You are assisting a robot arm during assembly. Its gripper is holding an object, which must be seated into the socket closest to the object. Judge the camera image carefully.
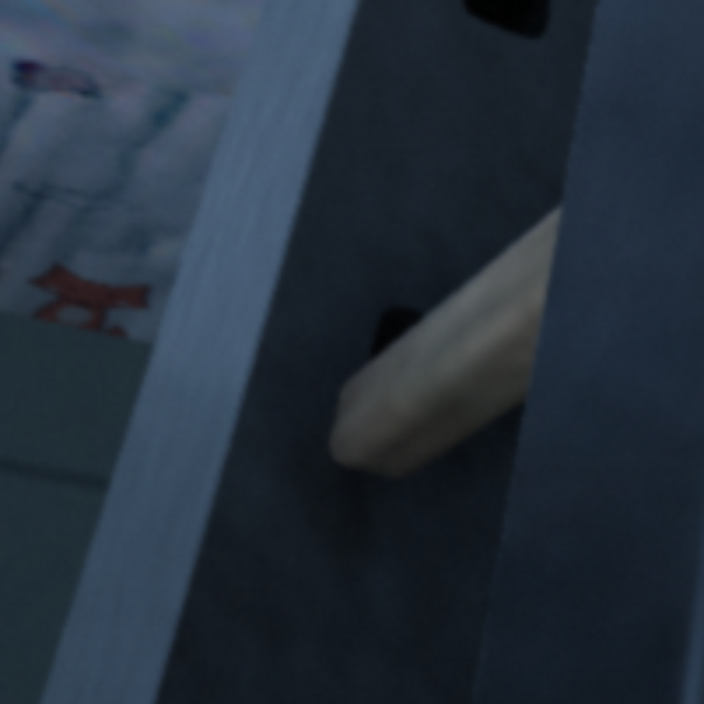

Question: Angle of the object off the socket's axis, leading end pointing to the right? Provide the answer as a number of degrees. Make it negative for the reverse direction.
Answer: 0
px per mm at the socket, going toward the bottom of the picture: 12.3
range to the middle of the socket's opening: 16.5 cm
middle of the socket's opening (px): [419, 361]

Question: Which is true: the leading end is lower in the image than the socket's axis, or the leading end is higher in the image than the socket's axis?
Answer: lower

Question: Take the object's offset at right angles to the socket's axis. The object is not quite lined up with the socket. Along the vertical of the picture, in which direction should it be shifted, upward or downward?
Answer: Upward
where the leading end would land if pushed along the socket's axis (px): [364, 438]
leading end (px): [370, 434]
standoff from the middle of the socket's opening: 1.5 mm
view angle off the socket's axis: 24°
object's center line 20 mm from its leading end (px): [462, 366]

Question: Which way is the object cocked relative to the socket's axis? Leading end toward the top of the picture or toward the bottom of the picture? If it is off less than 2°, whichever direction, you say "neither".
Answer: neither
